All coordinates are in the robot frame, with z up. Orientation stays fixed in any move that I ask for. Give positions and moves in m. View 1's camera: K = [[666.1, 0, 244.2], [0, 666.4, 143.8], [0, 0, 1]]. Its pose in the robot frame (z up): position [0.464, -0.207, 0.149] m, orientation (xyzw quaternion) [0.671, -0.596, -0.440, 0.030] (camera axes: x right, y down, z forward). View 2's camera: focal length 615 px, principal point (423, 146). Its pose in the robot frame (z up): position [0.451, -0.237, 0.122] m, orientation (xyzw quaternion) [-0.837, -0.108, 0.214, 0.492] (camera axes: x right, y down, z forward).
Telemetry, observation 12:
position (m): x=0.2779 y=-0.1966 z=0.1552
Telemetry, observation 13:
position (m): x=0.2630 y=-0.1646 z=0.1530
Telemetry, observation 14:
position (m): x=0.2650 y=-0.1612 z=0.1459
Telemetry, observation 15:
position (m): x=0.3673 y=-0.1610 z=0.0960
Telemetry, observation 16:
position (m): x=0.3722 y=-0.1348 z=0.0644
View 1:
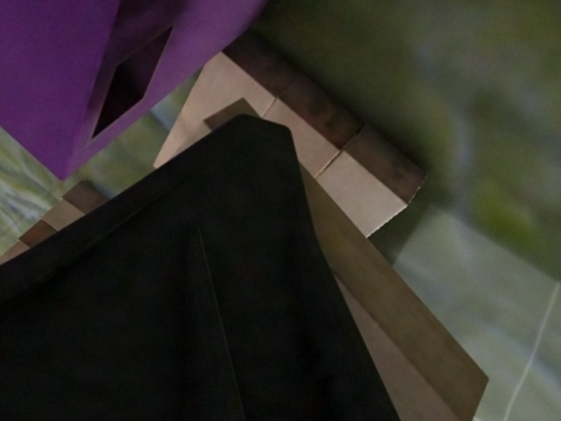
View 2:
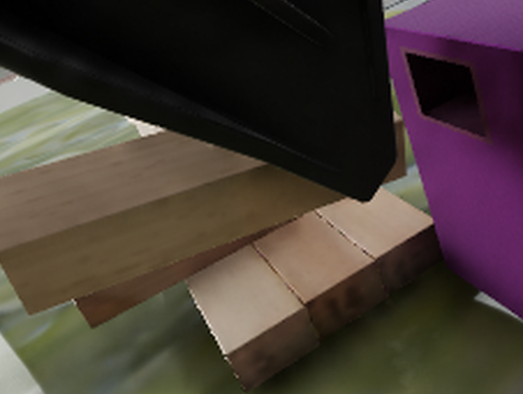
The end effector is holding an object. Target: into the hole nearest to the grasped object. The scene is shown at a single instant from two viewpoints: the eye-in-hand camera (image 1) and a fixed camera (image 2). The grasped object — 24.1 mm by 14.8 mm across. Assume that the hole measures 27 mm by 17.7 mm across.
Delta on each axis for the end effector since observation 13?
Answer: x=0.1092 y=0.0298 z=-0.0886
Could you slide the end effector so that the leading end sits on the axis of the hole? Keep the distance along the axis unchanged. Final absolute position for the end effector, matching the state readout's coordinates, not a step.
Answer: x=0.3724 y=-0.1349 z=0.0644
